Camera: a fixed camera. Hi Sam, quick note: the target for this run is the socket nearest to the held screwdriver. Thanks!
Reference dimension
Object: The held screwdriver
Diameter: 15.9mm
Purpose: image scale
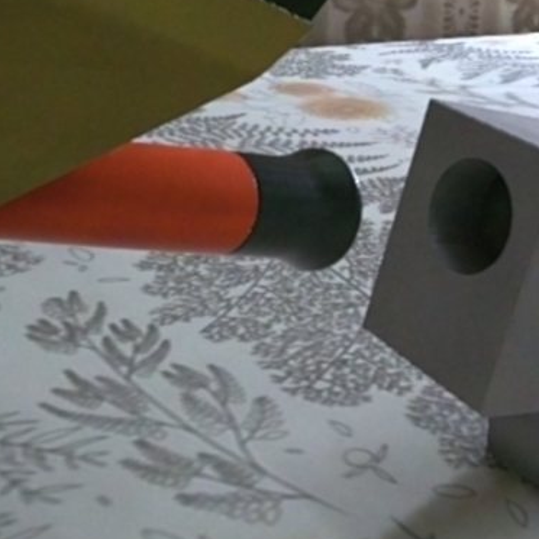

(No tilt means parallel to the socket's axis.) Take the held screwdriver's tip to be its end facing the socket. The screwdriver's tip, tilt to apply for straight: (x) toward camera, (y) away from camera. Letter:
x
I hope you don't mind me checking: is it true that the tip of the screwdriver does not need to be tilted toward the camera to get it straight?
No
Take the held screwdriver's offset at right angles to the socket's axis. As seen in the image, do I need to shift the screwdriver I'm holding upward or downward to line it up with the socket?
upward
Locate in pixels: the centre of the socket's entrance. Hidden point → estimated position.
[468, 216]
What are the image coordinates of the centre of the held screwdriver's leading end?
[320, 210]
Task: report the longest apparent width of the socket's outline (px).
118 px
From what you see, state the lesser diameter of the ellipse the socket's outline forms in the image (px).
83 px
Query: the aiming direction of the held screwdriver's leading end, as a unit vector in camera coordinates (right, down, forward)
[0.57, 0.05, 0.82]
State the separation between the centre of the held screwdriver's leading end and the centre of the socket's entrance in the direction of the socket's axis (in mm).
26 mm
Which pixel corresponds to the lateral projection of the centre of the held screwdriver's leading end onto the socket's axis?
[323, 204]
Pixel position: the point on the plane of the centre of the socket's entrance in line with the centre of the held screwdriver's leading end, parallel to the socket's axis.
[465, 221]
